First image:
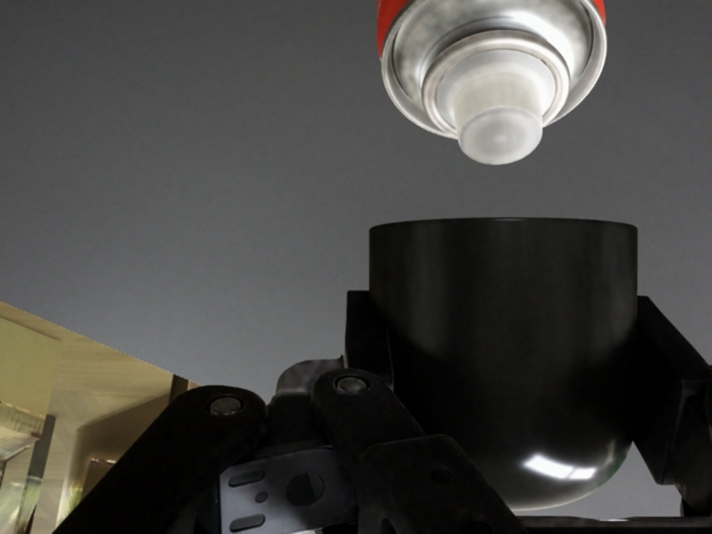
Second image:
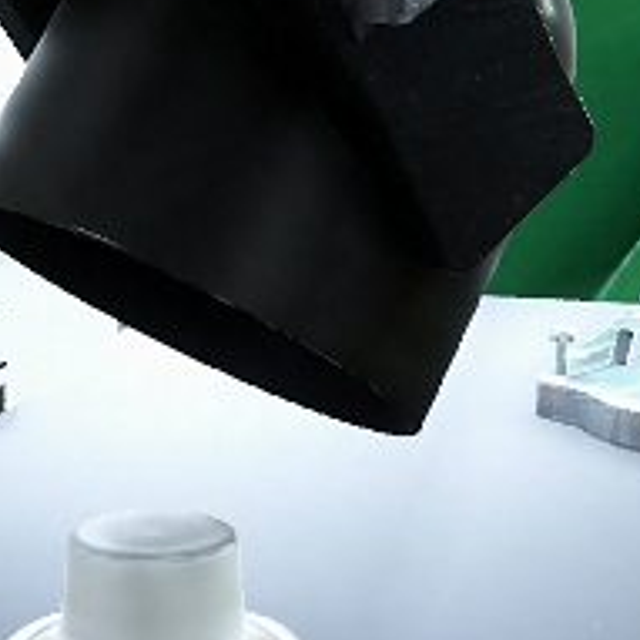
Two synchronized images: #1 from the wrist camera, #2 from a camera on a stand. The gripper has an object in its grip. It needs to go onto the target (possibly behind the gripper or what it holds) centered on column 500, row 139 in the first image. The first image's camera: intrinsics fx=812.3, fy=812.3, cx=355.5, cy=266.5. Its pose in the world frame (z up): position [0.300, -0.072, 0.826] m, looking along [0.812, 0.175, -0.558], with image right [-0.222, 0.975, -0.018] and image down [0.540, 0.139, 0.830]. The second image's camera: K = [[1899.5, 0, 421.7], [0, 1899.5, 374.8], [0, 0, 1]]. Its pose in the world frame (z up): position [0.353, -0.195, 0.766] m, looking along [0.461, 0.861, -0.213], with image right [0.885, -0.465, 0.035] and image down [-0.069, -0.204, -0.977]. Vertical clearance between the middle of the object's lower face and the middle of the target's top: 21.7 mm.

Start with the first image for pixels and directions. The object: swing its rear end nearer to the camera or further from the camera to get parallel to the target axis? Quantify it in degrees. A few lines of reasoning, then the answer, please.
If it were straight, the object would be seen about 54° from end-on
It's seen about 85° from end-on
Its rear end leans 85 - 54 = 31° further from the camera, so its leading end points nearer to the camera
So: Nearer, 31°

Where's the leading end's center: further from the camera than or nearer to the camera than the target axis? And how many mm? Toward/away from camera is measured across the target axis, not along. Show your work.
The first image: leading end at [499, 230], target at [500, 139]
The second image: leading end at [187, 324], target at [154, 530]
Let g be the gap along the axis, d the offset away from the first image's camera, and s the offset to the right in the first image
s ≈ -2.0 mm
In the first image it looks 17.7 mm out along the axis: 0.74 g + 0.67 d + 0.01 s = 17.7
In the second image it looks 3.2 mm across the axis (right is positive): 0.71 d - 0.71 s = 3.2
Solving: g = 21.7 mm, d = 2.5 mm
So: Further, 2.5 mm

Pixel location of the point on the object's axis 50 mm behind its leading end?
[498, 483]

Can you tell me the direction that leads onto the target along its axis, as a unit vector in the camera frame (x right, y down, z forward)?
[0.02, -0.83, 0.56]

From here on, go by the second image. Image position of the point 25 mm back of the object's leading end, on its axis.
[294, 109]

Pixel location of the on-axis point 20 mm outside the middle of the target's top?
[155, 340]

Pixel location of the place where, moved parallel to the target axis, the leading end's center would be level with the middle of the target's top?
[185, 529]

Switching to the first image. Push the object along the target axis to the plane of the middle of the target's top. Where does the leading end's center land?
[491, 148]
